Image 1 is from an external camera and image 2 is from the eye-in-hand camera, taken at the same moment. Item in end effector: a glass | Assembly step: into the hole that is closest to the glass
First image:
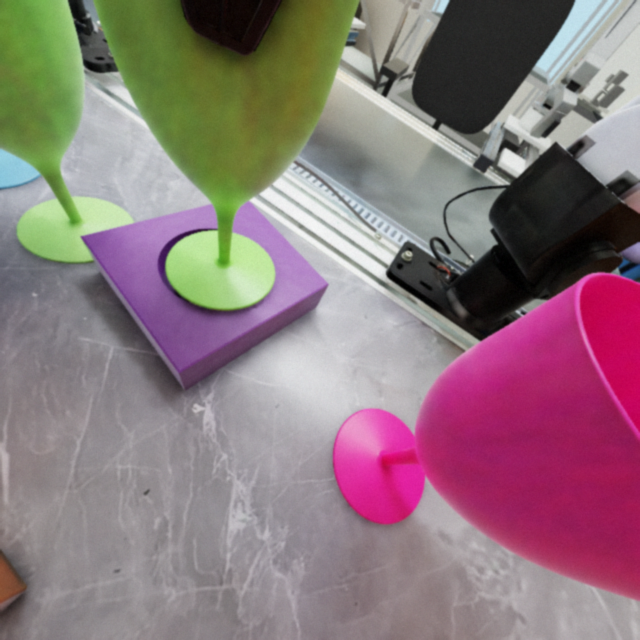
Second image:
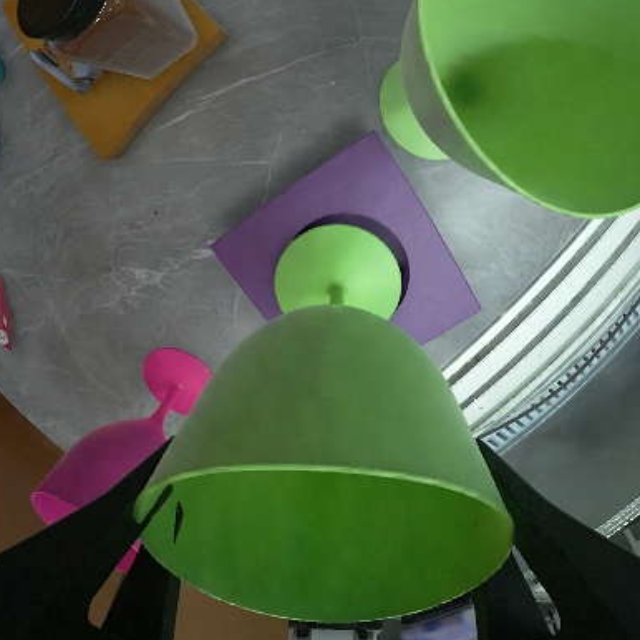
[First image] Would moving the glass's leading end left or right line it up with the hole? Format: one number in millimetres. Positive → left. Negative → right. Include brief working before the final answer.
Leading end at (224, 268), hole at (216, 264)
Gap along the axis ≈ 2.2 mm
Pushed straight in, it lands at (224, 270)
Its miss has a component of 7.3 px right
Scale that way ≈ 1.44 px/mm
Offset = 7.3 / 1.44 = 5.1 mm
Final answer: 5.1
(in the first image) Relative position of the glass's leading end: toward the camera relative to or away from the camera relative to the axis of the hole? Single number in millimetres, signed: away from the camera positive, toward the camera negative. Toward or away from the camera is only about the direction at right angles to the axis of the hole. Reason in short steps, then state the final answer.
The first image: leading end at (224, 268), hole at (216, 264)
The second image: leading end at (337, 286), hole at (345, 276)
Let g be the gap along the axis, d the offset away from the first image's camera, and s the offset to the right in the first image
s ≈ 5.1 mm
In the first image it looks -2.1 mm out along the axis: 0.66 g + 0.75 d - 0.01 s = -2.1
In the second image it looks -4.3 mm across the axis (right is positive): 1.0 d + 0.06 s = -4.3
Solving: g = 2.1 mm, d = -4.6 mm
Final answer: -4.6
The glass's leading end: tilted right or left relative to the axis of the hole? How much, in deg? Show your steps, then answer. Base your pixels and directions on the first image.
Leading end at (224, 268)
50 mm back along its center line: (225, 210)
If it were straight, that would be at (225, 211)
The difference has a component of 0.5 px right
At about 1.84 px/mm, that's 0.5 / 1.84 = 0.3 mm
Its tail end leans asin(0.3 / 50) = 0° that way
Final answer: 0 degrees
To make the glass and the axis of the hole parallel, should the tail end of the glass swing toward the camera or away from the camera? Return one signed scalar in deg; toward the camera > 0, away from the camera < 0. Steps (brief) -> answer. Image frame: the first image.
Leading end at (224, 268)
50 mm back along its center line: (225, 210)
If it were straight, that would be at (225, 211)
The difference has a component of 0.8 px away from the camera
At about 1.15 px/mm, that's 0.8 / 1.15 = 0.7 mm
Its tail end leans asin(0.7 / 50) = 1° that way, so its leading end points toward the camera
Final answer: 1
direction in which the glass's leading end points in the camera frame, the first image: [-0.31, 0.51, 0.80]
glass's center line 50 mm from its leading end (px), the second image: (335, 327)
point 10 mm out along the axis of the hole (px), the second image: (345, 283)
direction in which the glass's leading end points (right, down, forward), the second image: [0.00, -0.32, 0.95]
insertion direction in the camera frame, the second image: [0.01, -0.31, 0.95]
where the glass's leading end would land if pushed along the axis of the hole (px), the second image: (337, 284)
